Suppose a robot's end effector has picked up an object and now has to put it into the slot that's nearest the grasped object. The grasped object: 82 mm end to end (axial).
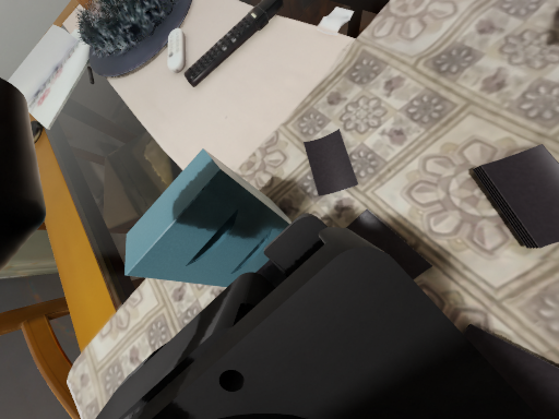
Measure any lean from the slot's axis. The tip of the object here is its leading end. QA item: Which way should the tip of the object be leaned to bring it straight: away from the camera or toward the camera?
The tip should be leaned 6.9° away from the camera.
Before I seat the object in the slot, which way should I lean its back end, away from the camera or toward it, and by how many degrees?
Toward the camera, by 6.9 degrees.
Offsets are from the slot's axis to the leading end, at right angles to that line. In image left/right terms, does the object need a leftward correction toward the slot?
Yes
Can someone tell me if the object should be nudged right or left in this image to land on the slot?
It should be nudged left.
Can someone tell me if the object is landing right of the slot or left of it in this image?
It's landing right of it.
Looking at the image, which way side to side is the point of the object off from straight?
Left
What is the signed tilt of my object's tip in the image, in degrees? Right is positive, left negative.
-2.4°
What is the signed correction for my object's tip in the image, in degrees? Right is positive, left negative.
2.4°
